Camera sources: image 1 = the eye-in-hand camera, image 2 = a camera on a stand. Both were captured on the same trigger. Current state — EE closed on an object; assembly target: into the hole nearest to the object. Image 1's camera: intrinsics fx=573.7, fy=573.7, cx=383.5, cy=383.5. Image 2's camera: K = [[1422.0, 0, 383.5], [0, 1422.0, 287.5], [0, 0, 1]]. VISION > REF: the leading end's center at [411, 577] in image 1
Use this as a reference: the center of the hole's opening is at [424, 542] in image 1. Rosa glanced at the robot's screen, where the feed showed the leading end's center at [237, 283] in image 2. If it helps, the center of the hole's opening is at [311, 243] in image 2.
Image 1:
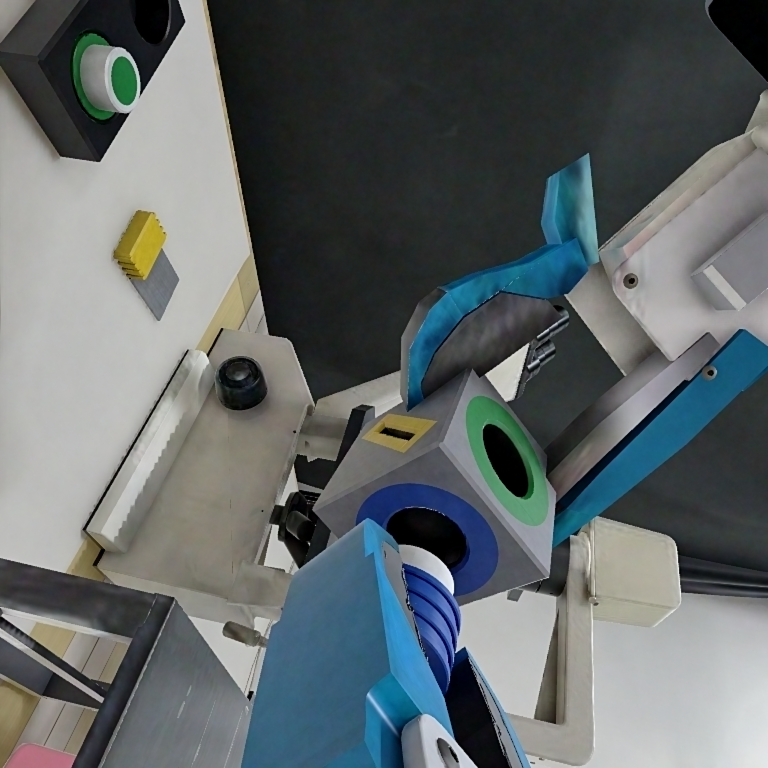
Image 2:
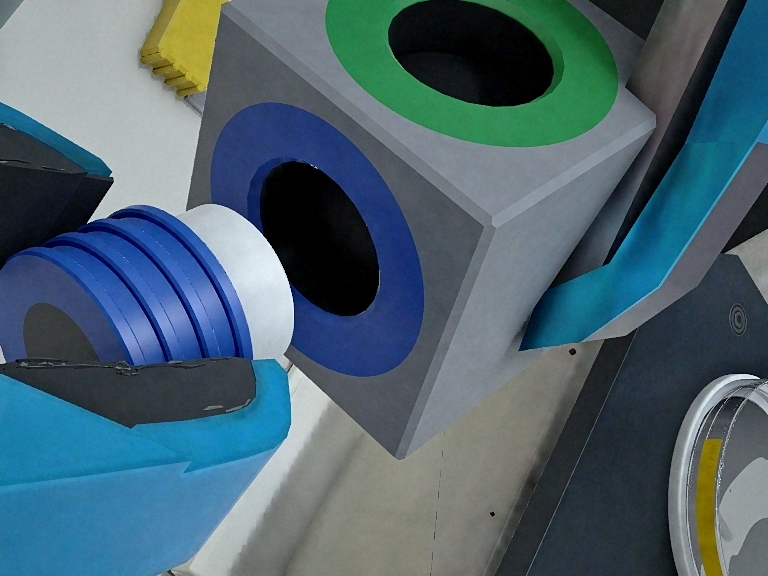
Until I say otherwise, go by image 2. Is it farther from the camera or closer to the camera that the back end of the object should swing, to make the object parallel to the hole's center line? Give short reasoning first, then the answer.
If it were straight, the object would be seen about 58° from end-on
It's seen about 56° from end-on
Its back end leans 58 - 56 = 2° closer to the camera, so its leading end points farther from the camera
=> farther
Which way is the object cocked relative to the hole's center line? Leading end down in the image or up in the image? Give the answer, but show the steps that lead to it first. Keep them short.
Leading end at [237, 283]
30 mm back along its center line: [108, 347]
If it were straight, that would be at [110, 356]
The difference has a component of 9.1 px up in the image
At about 5.79 px/mm, that's 9.1 / 5.79 = 1.6 mm
Its back end leans asin(1.6 / 30) = 3° that way, so its leading end points down in the image
=> down
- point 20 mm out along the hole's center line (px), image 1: [411, 580]
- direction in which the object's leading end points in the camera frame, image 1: [0.28, -0.41, 0.87]
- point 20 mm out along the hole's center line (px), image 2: [235, 287]
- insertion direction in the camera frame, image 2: [0.67, -0.42, 0.61]
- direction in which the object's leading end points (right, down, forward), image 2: [0.68, -0.37, 0.63]
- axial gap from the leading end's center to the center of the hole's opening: 19.0 mm
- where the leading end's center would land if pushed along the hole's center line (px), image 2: [309, 241]
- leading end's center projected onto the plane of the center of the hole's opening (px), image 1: [423, 542]
